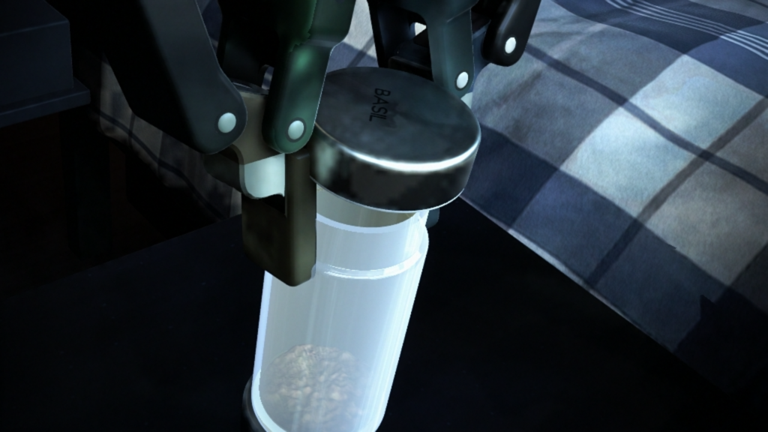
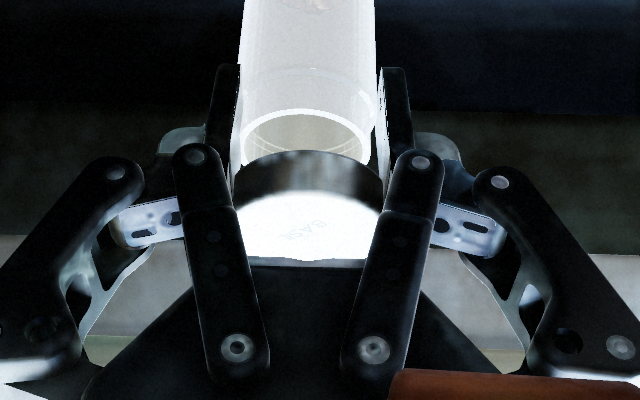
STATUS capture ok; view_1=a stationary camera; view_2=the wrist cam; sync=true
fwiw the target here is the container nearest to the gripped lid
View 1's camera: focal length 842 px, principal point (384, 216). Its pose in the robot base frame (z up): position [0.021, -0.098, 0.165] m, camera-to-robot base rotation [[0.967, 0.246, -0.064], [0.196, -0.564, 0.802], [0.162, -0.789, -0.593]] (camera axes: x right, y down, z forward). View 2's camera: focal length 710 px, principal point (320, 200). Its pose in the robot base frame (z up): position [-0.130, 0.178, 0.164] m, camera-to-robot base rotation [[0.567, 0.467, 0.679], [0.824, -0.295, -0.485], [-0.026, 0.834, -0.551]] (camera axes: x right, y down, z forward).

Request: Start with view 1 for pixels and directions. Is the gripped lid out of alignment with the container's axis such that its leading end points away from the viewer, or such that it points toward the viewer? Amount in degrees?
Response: Away, 1°
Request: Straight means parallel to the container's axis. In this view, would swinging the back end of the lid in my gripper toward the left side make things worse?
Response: No
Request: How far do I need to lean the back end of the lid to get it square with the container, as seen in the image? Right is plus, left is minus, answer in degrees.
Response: -2°
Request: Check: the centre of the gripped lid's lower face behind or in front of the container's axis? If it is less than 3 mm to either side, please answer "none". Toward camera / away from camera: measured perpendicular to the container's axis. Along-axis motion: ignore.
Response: none
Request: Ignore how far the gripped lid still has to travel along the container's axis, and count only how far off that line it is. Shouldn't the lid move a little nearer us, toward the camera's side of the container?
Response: No
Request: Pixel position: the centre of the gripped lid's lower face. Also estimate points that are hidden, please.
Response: (382, 157)
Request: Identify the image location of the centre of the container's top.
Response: (358, 185)
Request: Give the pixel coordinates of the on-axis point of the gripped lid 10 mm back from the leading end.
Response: (390, 124)
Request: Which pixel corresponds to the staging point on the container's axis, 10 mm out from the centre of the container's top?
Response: (364, 153)
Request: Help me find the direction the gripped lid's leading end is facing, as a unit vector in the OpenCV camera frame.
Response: [-0.20, 0.77, 0.61]
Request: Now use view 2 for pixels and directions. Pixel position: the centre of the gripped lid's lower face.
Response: (307, 193)
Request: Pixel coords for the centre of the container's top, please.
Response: (303, 152)
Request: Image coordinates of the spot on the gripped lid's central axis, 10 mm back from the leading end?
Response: (306, 224)
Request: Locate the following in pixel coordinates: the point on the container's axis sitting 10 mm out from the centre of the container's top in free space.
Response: (302, 181)
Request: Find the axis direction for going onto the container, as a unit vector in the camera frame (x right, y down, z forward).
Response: [0.03, -0.83, 0.55]
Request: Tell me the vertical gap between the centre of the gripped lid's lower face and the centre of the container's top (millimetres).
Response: 11 mm
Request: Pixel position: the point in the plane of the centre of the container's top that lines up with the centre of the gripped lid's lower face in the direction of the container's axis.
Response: (309, 162)
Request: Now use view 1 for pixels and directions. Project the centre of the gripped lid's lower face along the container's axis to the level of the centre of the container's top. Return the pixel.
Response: (375, 193)
